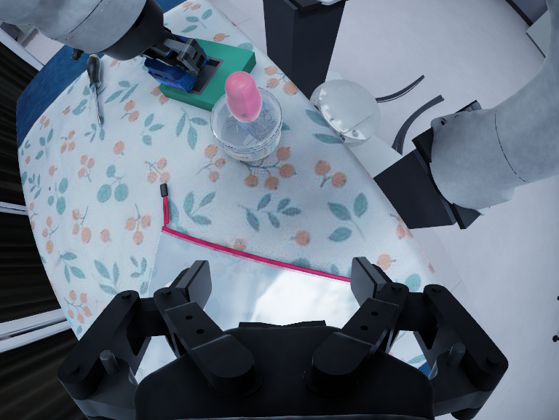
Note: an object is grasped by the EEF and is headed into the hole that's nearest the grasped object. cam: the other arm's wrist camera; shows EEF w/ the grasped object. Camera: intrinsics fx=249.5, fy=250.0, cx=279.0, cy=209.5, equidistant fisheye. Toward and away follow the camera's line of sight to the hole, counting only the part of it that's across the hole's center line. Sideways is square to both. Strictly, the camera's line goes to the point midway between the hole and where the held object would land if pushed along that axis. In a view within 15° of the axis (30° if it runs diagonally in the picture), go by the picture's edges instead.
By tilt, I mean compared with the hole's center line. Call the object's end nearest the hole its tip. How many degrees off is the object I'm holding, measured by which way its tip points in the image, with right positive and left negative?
4.5°
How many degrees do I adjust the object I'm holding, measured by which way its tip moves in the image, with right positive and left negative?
-4.5°
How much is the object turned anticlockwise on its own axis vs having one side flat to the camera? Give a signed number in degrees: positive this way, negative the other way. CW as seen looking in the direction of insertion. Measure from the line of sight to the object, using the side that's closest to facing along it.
+26.1
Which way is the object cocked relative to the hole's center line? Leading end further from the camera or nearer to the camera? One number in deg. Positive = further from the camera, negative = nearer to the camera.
+9.9
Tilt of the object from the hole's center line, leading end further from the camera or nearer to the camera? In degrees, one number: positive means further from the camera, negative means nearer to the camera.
+9.9
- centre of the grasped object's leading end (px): [183, 70]
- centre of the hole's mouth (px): [193, 71]
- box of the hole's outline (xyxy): [168, 54, 220, 92]
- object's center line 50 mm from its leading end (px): [171, 55]
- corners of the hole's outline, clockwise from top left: [189, 54], [220, 61], [199, 92], [168, 83]
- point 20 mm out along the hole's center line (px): [189, 64]
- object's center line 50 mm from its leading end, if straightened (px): [171, 50]
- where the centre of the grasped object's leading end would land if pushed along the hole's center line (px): [185, 75]
